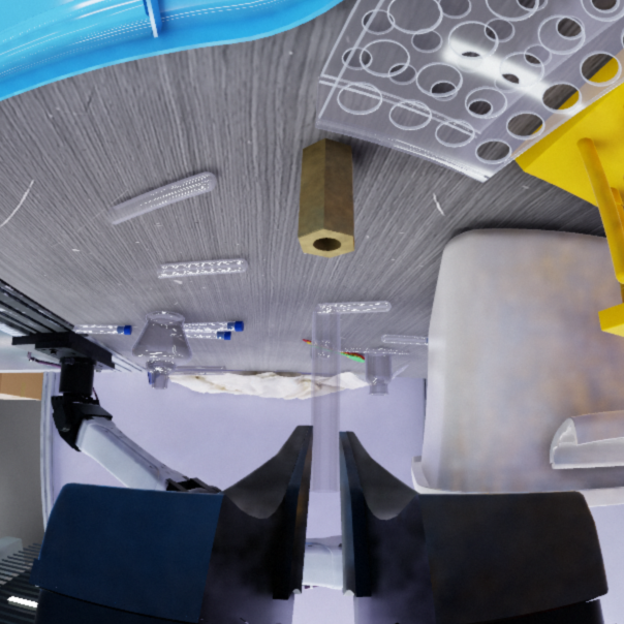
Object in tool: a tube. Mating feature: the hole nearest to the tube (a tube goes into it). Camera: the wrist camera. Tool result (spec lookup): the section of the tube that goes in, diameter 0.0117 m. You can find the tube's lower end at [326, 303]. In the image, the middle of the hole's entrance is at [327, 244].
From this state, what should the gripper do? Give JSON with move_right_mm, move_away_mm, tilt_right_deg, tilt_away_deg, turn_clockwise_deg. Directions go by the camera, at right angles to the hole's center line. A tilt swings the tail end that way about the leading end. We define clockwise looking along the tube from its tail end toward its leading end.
{"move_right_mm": -0.2, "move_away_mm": -0.5, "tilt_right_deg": 0, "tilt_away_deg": 3, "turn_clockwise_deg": 0}
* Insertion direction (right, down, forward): [0.01, -1.00, 0.07]
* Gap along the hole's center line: 29 mm
